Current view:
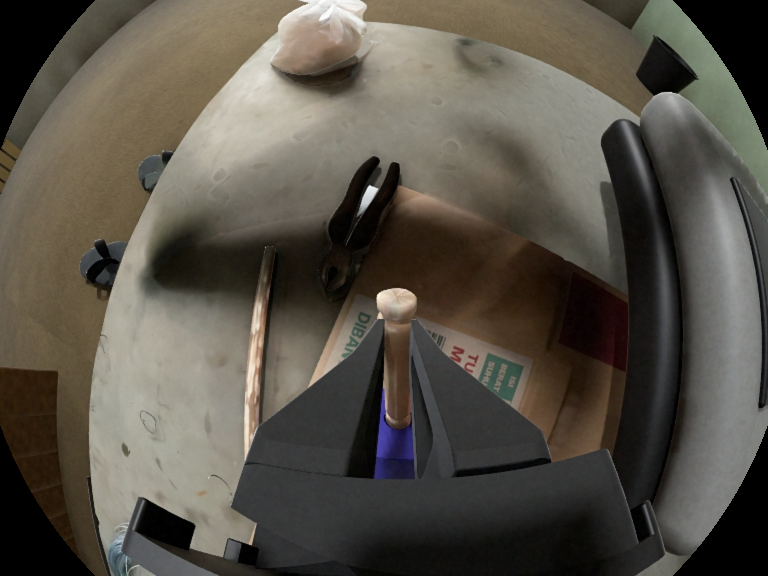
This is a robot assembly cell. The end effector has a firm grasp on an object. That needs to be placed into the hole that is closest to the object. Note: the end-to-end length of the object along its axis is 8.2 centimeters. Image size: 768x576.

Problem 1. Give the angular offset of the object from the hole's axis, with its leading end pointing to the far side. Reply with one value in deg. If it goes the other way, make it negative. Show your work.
Leading end at x=398, y=419
50 mm back along its center line: x=397, y=356
If it were straight, that would be at x=409, y=350
The difference has a component of 6.4 px to the near side
At about 1.17 px/mm, that's 6.4 / 1.17 = 5.5 mm
Its back end leans asin(5.5 / 50) = 6° that way, so its leading end points to the far side
Answer: 6
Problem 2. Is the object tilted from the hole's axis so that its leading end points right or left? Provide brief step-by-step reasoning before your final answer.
Leading end at x=398, y=419
50 mm back along its center line: x=397, y=356
If it were straight, that would be at x=409, y=350
The difference has a component of 10.4 px left
At about 2.1 px/mm, that's 10.4 / 2.1 = 5.0 mm
Its back end leans asin(5.0 / 50) = 6° that way, so its leading end points right
Answer: right
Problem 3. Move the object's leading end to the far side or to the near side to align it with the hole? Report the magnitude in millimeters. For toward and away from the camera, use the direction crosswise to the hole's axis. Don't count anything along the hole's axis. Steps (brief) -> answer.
Leading end at x=398, y=419, hole at x=396, y=419
Gap along the axis ≈ 3.0 mm
Pushed straight in, it lands at x=397, y=422
Its miss has a component of 3.3 px to the near side
Scale that way ≈ 1.21 px/mm
Offset = 3.3 / 1.21 = 2.7 mm
Answer: far side, 2.7 mm
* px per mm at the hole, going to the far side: 1.2
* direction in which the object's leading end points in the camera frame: [0.04, 0.89, 0.45]
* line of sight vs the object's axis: 36°
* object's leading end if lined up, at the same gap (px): x=397, y=416
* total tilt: 9°
